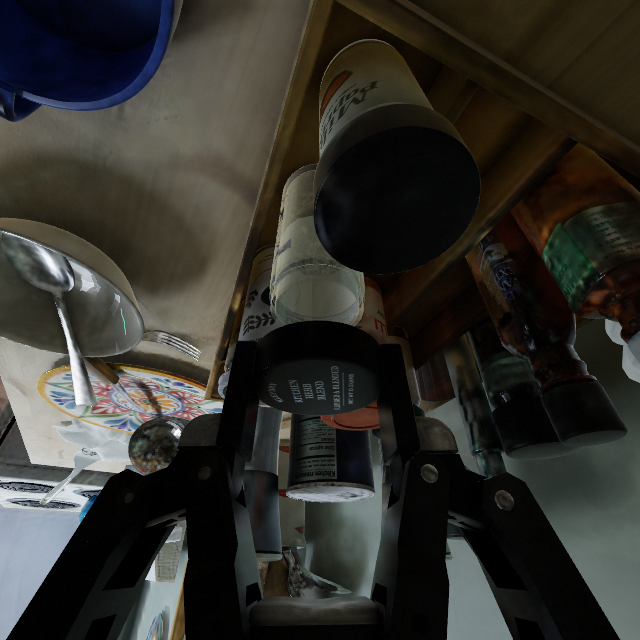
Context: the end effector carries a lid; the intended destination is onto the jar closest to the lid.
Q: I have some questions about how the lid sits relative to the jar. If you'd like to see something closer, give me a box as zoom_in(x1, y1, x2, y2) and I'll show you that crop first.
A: zoom_in(160, 230, 420, 490)
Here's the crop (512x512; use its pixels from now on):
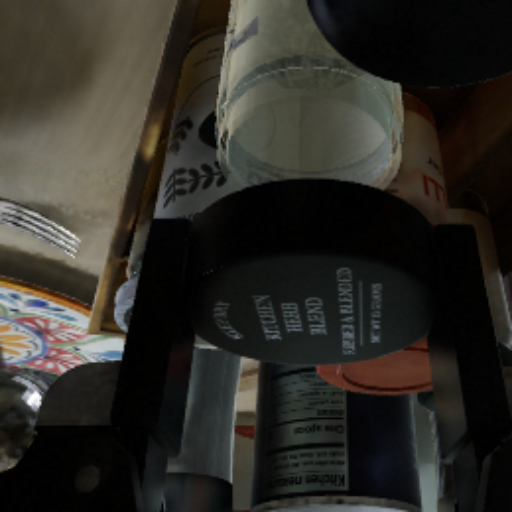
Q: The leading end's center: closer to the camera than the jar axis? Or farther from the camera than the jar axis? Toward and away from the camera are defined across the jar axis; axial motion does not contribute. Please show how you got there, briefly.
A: Leading end at (311, 252), jar at (309, 161)
Gap along the axis ≈ 30.7 mm
Pushed straight on, it lands at (312, 136)
Its miss has a component of 24.4 px closer to the camera
Scale that way ≈ 2.77 px/mm
Offset = 24.4 / 2.77 = 8.8 mm
=> Closer
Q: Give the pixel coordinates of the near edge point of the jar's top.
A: (309, 95)
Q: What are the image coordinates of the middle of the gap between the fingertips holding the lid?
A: (311, 236)
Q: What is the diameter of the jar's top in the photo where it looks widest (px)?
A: 182
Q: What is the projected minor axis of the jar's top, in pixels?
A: 116
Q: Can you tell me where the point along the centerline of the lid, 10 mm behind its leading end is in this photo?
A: (311, 298)
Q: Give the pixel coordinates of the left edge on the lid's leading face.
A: (187, 251)
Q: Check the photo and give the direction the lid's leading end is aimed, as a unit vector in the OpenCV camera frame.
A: [0.00, -0.79, 0.61]
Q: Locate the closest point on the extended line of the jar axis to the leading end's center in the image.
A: (308, 274)
